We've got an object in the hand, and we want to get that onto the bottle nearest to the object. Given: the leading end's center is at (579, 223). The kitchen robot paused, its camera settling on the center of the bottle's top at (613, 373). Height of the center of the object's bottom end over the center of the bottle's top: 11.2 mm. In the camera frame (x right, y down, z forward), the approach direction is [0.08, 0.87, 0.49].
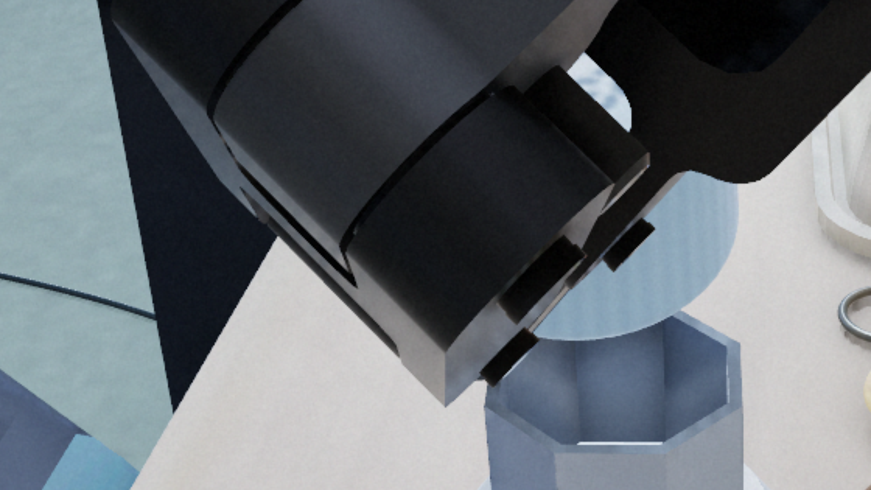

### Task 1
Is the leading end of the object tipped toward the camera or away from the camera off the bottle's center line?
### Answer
away
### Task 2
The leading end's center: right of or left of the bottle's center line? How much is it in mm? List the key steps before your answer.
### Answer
Leading end at (579, 223), bottle at (613, 373)
Gap along the axis ≈ 11.2 mm
Pushed straight on, it lands at (584, 309)
Its miss has a component of 26.2 px left
Scale that way ≈ 9.28 px/mm
Offset = 26.2 / 9.28 = 2.8 mm
Final answer: left, 2.8 mm
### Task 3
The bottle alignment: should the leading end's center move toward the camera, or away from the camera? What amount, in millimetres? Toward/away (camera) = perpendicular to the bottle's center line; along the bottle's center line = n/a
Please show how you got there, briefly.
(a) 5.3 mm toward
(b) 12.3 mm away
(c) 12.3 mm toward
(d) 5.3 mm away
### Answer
Leading end at (579, 223), bottle at (613, 373)
Gap along the axis ≈ 11.2 mm
Pushed straight on, it lands at (584, 309)
Its miss has a component of 65.9 px away from the camera
Scale that way ≈ 5.36 px/mm
Offset = 65.9 / 5.36 = 12.3 mm
Final answer: c
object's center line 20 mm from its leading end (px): (569, 87)
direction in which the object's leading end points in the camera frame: [0.10, 0.71, 0.70]
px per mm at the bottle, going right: 9.5
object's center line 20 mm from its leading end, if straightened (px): (571, 57)
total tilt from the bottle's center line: 15°
